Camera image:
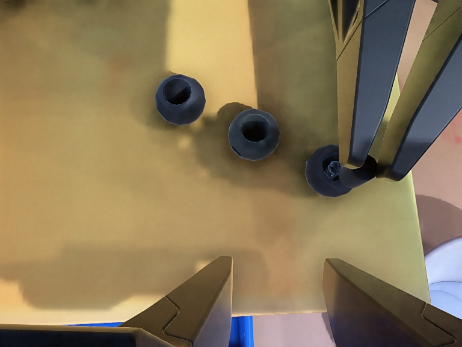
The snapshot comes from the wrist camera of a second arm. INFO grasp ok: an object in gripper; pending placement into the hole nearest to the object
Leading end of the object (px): (350, 176)
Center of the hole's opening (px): (337, 166)
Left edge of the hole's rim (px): (323, 166)
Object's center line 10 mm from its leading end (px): (361, 168)
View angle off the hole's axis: 20°
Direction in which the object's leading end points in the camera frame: [0.00, 0.22, 0.98]
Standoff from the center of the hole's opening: 2.6 mm
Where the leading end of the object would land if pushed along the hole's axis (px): (348, 177)

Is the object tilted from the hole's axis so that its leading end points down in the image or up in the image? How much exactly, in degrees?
Down, 2°

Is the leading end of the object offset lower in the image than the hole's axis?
Yes

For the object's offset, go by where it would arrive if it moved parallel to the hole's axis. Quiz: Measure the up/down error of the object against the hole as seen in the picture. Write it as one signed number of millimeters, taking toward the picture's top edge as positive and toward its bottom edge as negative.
-3.7 mm
